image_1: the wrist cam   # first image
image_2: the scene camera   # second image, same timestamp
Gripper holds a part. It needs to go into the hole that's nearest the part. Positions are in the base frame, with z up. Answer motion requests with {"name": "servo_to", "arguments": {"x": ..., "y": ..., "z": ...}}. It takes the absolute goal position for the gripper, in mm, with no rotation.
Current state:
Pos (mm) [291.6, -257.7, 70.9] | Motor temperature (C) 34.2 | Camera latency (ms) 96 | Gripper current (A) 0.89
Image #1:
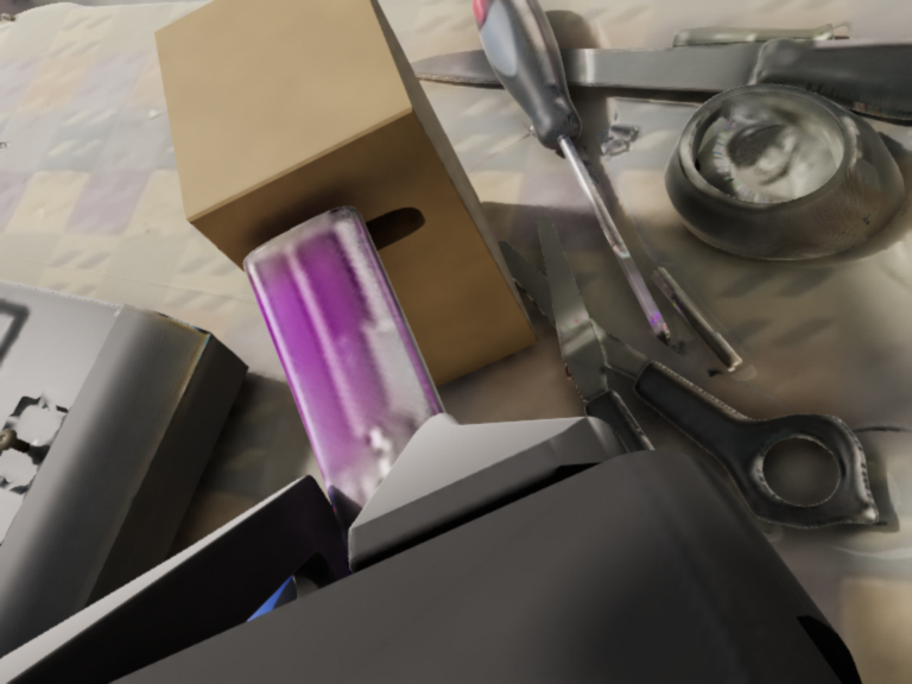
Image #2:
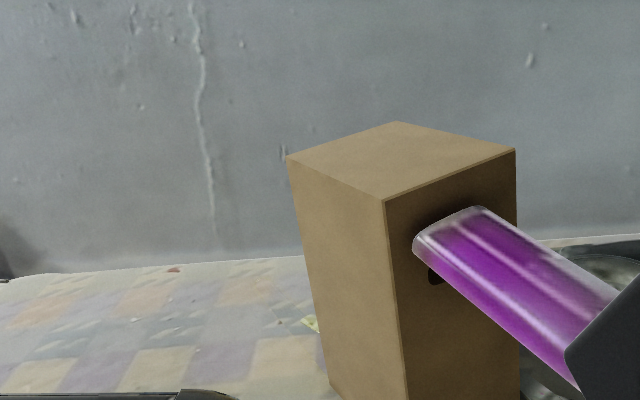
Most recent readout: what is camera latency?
96 ms
